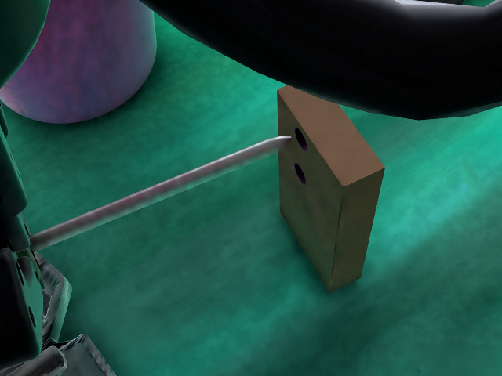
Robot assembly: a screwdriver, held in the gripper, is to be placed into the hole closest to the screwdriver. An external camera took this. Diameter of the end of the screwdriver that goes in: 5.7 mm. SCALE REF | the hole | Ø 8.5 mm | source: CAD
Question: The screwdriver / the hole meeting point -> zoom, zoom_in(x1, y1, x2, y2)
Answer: zoom_in(210, 80, 320, 190)
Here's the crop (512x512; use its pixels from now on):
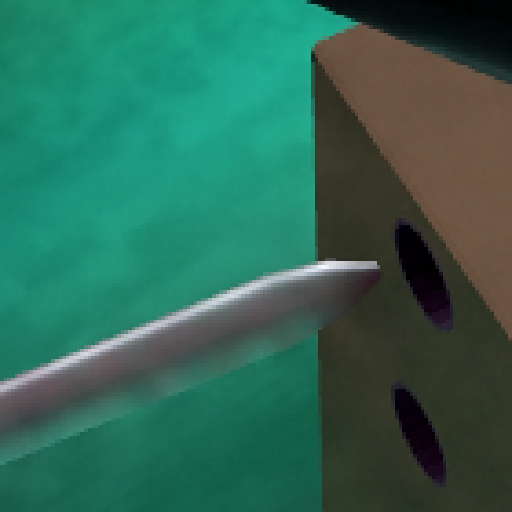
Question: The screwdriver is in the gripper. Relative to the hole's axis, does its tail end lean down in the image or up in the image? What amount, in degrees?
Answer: up, 2°
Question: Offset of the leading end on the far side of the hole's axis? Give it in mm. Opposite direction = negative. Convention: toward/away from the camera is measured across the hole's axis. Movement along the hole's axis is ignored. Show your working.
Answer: Leading end at (378, 270), hole at (423, 275)
Gap along the axis ≈ 2.7 mm
Pushed straight in, it lands at (410, 256)
Its miss has a component of 3.7 px away from the camera
Scale that way ≈ 3.82 px/mm
Offset = 3.7 / 3.82 = 1.0 mm
Answer: +1.0
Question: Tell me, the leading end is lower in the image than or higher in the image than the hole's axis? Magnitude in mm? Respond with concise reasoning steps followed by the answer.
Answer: Leading end at (378, 270), hole at (423, 275)
Gap along the axis ≈ 2.7 mm
Pushed straight in, it lands at (410, 256)
Its miss has a component of 22.8 px up in the image
Scale that way ≈ 13.1 px/mm
Offset = 22.8 / 13.1 = 1.7 mm
Answer: higher, 1.7 mm
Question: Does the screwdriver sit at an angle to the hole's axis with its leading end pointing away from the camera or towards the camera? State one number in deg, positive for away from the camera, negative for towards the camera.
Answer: -7
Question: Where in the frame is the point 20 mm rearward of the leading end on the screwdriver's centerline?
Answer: (135, 367)
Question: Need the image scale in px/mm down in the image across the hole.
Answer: 13.1
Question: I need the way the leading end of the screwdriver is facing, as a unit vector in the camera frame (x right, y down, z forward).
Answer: [0.92, -0.38, 0.07]
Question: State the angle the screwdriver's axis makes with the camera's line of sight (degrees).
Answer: 81°
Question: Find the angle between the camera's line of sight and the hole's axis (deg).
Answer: 73°
